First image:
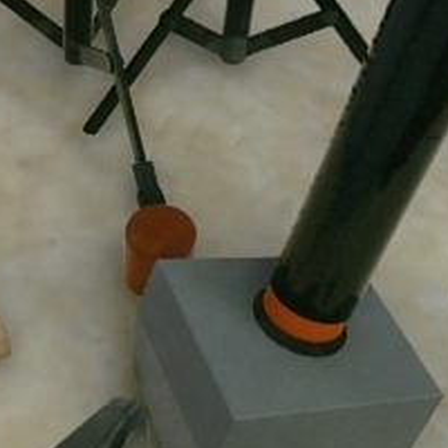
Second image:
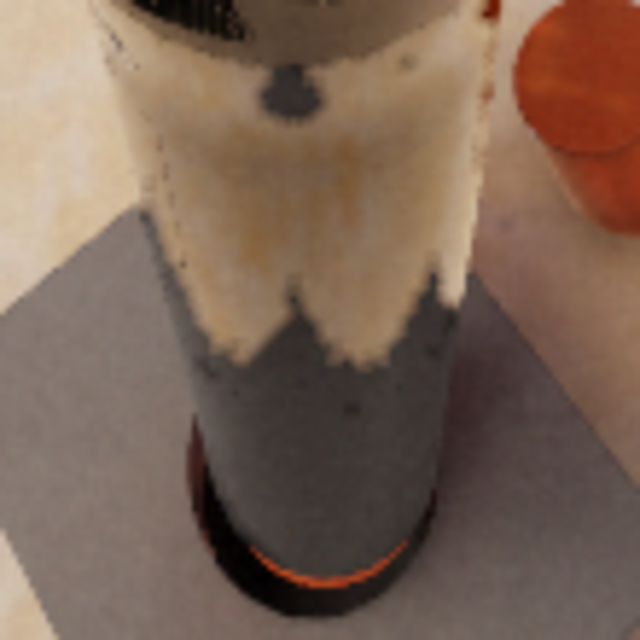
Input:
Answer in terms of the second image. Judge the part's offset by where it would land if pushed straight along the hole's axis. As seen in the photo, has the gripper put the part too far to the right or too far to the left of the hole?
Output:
It has put it too far to the right.

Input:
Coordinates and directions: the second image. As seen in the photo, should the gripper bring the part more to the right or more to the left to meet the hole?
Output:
It should bring it more to the left.

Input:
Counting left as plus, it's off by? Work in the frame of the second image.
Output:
-1.7 mm

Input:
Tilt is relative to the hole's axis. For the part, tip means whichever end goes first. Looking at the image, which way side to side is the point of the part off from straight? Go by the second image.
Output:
Left

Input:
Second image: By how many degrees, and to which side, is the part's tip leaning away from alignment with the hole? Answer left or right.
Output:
3.7 degrees, left
